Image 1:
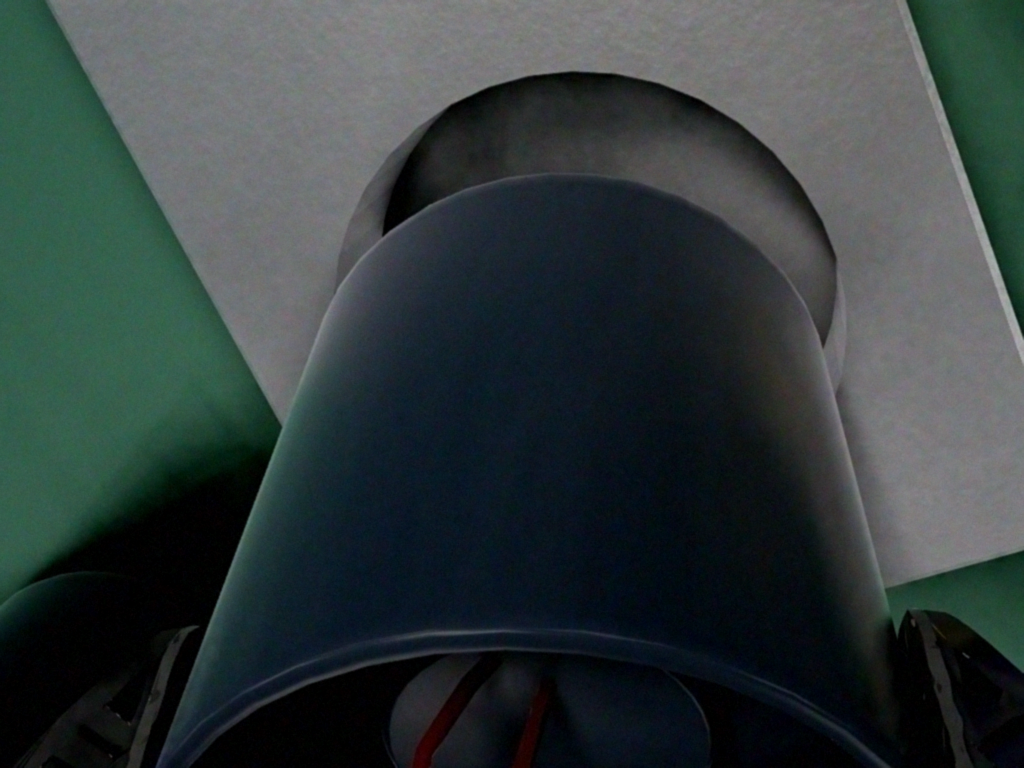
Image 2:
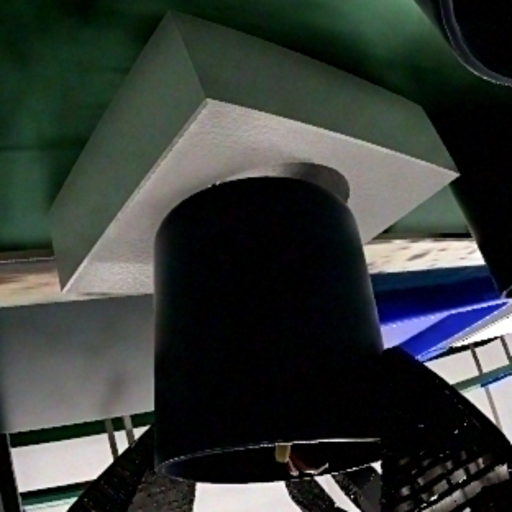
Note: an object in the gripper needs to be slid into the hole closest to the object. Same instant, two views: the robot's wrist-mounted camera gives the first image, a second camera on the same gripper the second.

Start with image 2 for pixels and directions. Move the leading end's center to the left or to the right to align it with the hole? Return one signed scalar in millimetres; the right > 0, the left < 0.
+1.2

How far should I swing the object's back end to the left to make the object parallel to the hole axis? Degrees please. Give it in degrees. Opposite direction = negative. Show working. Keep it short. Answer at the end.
Leading end at (255, 239)
50 mm back along its center line: (272, 397)
If it were straight, that would be at (307, 395)
The difference has a component of 32.9 px to the left
At about 3.67 px/mm, that's 32.9 / 3.67 = 9.0 mm
Its back end leans asin(9.0 / 50) = 10° that way, so its leading end points to the right
Final answer: -10

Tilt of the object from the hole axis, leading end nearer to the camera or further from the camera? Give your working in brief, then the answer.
If it were straight, the object would be seen about 66° from end-on
It's seen about 57° from end-on
Its back end leans 66 - 57 = 9° nearer to the camera, so its leading end points further from the camera
Final answer: further

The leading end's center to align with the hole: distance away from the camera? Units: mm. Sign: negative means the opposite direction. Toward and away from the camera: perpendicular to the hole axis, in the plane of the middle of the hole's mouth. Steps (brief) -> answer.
Image 2: leading end at (255, 239), hole at (254, 225)
Image 1: leading end at (566, 395), hole at (580, 334)
Let g be the gap along the axis, d the offset away from image 2's camera, and s the offset to the right in image 2
s ≈ -1.2 mm
In image 2 it looks 4.3 mm out along the axis: 0.9 g + 0.43 d = 4.3
In image 1 it looks 7.6 mm out along the axis: 0.37 g - 0.93 d + 0.02 s = 7.6
Solving: g = 7.3 mm, d = -5.3 mm
Final answer: +5.3
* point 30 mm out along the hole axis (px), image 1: (540, 431)
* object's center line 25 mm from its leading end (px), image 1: (559, 530)
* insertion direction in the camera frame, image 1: [0.19, -0.38, 0.90]
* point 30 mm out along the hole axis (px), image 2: (284, 310)
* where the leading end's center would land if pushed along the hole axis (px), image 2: (248, 219)
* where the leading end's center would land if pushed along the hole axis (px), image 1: (574, 373)
